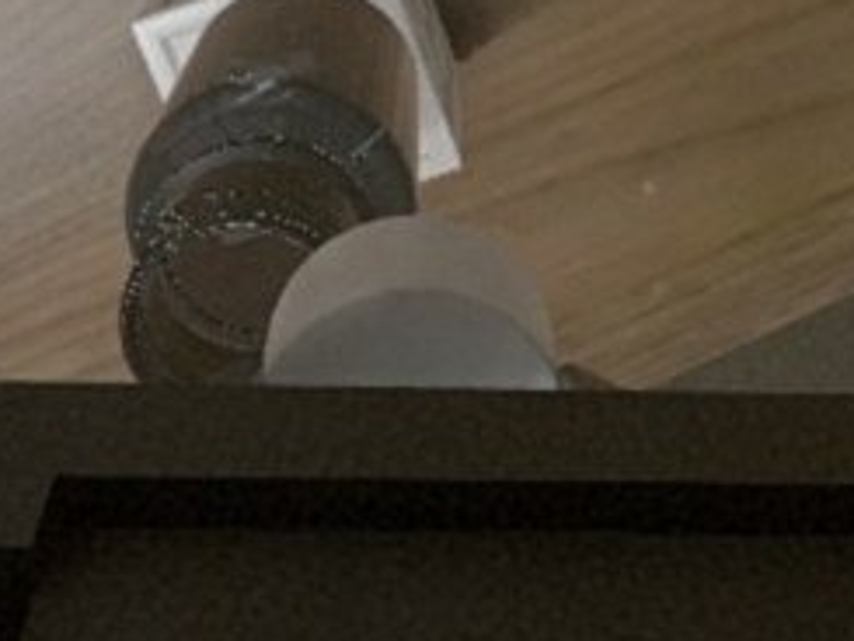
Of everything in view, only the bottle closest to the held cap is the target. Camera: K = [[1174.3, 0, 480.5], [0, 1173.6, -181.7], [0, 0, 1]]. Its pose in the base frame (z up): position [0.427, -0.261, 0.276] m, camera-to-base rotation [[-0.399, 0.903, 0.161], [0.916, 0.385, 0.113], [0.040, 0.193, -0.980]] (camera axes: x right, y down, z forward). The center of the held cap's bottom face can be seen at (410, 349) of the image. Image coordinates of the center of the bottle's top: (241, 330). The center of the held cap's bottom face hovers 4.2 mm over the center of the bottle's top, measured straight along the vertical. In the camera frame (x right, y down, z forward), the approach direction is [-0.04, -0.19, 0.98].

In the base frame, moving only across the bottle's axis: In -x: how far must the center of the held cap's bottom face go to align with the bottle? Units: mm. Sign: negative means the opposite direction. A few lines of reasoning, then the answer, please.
Move right ≈ -22.5 mm, along [-0.26, 0.97, 0.00]
Move away from the camera ≈ 2.9 mm, along [0.97, 0.26, 0.00]
x: -22.5 × -0.26 + 2.9 × 0.97 = 8.7 mm
Final answer: -8.7

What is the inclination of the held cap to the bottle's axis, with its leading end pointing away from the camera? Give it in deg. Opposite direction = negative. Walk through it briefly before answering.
Leading end at (410, 349)
10 mm back along its center line: (410, 394)
If it were straight, that would be at (408, 401)
The difference has a component of 6.0 px toward the camera
At about 7.21 px/mm, that's 6.0 / 7.21 = 0.8 mm
Its rear end leans asin(0.8 / 10) = 5° that way, so its leading end points away from the camera
Final answer: 5

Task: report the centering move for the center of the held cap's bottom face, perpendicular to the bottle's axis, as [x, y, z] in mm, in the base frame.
[8.5, -21.0, 0.0]

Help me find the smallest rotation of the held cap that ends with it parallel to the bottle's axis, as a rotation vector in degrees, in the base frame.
[-1, 5, 0]

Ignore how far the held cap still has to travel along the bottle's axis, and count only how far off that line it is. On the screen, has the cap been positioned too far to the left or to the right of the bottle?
It has been positioned too far to the right.

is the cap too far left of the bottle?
no

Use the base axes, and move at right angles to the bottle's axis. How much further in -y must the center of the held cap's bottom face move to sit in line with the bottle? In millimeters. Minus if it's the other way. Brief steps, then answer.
Move right ≈ -22.5 mm, along [-0.26, 0.97, 0.00]
Move away from the camera ≈ 2.9 mm, along [0.97, 0.26, 0.00]
y: -22.5 × 0.97 + 2.9 × 0.26 = -21.1 mm
Final answer: 21.1

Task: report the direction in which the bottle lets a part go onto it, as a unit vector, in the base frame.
[0.00, 0.00, -1.00]
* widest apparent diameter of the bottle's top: 249 px
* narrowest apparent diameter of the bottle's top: 220 px
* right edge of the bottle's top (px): (365, 344)
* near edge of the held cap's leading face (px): (430, 215)
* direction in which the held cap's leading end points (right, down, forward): [-0.06, -0.11, 0.99]
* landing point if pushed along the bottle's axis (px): (411, 330)
